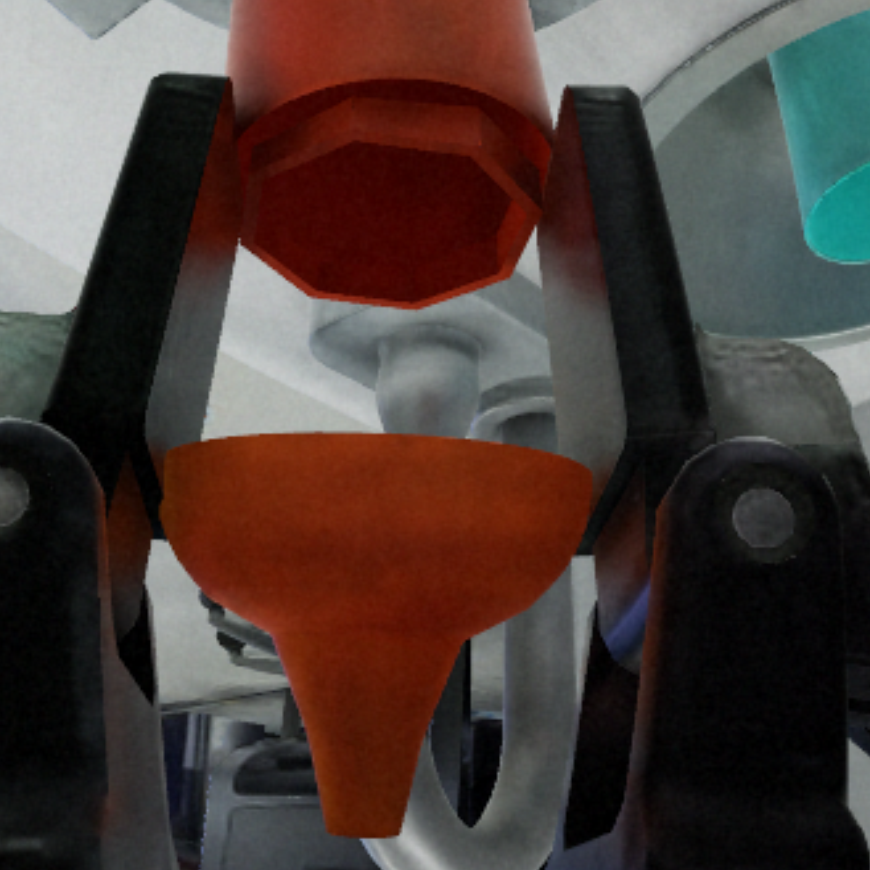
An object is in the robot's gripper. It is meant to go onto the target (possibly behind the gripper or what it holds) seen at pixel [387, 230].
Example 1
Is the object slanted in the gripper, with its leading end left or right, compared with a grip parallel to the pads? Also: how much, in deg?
right, 1°

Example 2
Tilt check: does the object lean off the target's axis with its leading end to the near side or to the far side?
near side

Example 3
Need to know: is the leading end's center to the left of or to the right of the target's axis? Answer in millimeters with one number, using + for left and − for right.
0.1
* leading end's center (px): [374, 484]
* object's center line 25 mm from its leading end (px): [349, 784]
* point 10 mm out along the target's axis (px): [384, 318]
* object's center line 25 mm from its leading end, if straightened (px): [355, 783]
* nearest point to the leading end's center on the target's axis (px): [375, 485]
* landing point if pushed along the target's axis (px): [386, 229]
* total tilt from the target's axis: 9°
